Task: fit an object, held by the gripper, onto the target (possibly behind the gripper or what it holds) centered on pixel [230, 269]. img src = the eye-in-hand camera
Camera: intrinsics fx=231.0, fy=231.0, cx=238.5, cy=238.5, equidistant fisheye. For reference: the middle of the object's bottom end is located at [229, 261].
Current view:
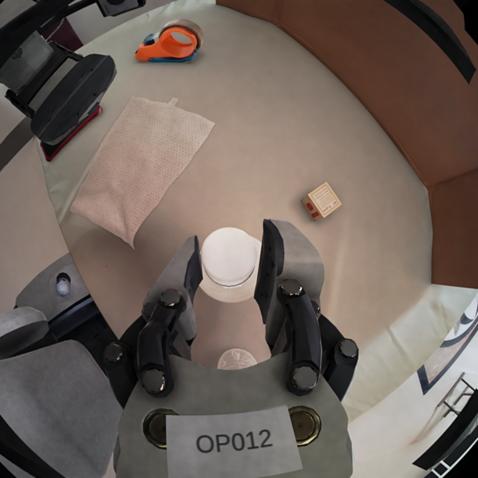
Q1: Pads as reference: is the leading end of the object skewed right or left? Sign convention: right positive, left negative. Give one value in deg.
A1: -0.2
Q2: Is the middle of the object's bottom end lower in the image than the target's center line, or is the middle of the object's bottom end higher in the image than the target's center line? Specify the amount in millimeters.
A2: higher, 5.2 mm
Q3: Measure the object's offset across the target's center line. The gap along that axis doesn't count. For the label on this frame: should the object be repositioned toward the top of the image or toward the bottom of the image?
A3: Bottom
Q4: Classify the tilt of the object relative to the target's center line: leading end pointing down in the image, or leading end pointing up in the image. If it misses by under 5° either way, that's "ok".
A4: down
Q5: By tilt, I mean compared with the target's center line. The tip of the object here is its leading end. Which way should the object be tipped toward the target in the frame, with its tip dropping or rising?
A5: rising
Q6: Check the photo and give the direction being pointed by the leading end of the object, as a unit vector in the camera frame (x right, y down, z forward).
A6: [-0.02, 0.30, 0.95]
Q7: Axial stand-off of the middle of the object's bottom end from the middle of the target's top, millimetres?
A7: Hard to tell from nearly end-on: probably 0 to 10 mm. A look from the side would help.
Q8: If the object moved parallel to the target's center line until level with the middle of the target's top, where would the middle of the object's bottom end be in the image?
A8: [229, 260]
